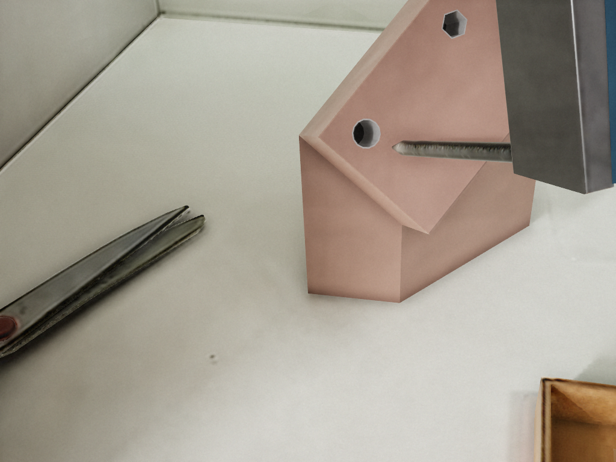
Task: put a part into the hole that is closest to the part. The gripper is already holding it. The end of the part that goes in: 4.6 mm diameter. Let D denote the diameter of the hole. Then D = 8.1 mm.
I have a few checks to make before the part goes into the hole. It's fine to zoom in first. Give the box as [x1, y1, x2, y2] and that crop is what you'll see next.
[330, 40, 470, 180]
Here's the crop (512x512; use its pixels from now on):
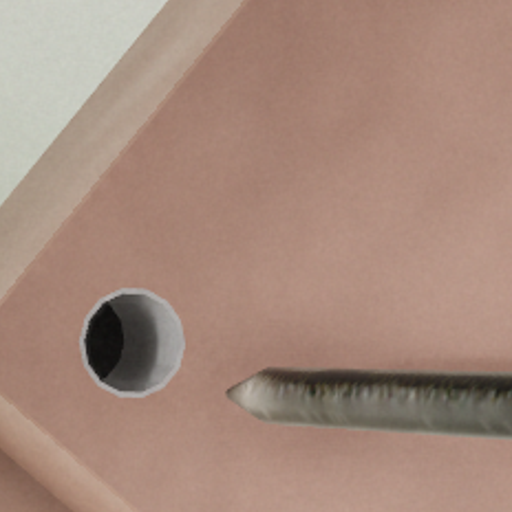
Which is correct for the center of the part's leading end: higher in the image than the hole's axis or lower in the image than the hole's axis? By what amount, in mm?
Lower, 3 mm
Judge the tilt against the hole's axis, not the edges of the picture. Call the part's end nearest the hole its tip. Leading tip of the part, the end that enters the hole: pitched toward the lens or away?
Toward the lens
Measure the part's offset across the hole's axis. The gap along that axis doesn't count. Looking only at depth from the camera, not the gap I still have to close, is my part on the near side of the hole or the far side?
It's on the far side.
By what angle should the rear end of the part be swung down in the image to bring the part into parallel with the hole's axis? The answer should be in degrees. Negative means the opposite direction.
1
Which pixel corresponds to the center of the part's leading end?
(231, 393)
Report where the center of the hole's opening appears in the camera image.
(132, 343)
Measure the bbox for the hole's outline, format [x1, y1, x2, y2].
[85, 293, 179, 392]
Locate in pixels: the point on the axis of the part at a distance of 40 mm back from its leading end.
(462, 404)
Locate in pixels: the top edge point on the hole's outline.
(137, 292)
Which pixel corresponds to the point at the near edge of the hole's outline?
(84, 338)
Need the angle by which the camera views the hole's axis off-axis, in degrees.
18 degrees
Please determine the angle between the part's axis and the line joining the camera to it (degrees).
23 degrees
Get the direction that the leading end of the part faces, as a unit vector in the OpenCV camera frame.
[-0.30, -0.11, 0.95]
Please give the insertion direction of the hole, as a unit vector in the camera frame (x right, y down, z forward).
[-0.25, -0.13, 0.96]
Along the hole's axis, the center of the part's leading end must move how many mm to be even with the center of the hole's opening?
2 mm
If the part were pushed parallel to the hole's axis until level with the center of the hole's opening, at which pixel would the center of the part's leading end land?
(220, 392)
